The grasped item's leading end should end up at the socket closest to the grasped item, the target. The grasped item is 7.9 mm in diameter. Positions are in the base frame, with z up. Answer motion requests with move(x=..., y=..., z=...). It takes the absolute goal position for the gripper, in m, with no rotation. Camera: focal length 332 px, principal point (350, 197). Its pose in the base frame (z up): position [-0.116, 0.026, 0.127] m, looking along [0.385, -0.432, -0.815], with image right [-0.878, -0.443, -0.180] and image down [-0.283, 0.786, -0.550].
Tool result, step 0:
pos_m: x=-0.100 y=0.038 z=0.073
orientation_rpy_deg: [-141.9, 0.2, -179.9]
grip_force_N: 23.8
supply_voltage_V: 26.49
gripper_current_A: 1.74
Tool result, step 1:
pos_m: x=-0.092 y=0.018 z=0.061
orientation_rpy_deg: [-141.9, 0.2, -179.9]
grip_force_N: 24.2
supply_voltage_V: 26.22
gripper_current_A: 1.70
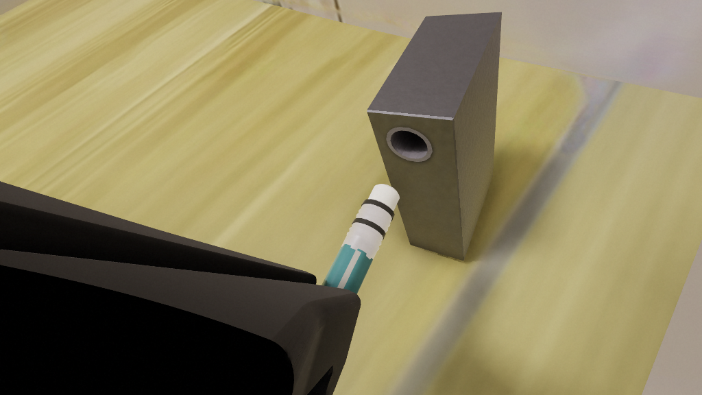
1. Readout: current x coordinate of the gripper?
-0.092 m
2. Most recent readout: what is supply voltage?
26.22 V
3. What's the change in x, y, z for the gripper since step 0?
x=0.008 y=-0.020 z=-0.012
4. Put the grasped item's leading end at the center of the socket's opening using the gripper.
move(x=-0.092, y=0.003, z=0.061)
